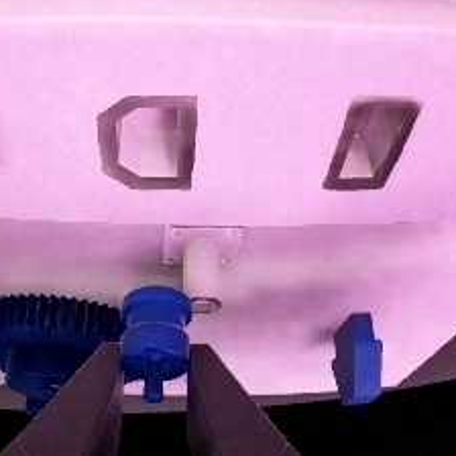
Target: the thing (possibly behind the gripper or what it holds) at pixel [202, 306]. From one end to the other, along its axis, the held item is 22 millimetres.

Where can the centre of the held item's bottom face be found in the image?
(157, 304)

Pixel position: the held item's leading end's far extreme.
(157, 323)

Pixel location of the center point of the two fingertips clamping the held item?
(159, 354)

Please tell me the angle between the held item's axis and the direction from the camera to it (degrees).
54

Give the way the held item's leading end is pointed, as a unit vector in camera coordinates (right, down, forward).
[0.05, -0.57, 0.82]

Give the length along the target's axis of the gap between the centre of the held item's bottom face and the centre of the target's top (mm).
2.1

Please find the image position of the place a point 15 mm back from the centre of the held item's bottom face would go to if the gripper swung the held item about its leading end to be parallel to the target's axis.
(154, 373)

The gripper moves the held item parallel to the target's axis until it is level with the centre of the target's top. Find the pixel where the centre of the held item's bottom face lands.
(157, 295)

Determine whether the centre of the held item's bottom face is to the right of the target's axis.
No

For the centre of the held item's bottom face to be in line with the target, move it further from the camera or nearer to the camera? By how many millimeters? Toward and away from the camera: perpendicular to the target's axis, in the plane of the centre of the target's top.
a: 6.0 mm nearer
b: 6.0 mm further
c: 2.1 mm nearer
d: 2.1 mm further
b

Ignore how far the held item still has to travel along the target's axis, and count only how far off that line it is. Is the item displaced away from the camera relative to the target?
No

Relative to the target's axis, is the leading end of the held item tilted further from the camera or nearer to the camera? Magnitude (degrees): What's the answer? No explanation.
12° further

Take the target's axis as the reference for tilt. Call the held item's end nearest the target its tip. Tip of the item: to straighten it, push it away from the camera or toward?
Toward

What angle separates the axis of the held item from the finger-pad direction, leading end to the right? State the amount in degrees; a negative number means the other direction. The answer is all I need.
1
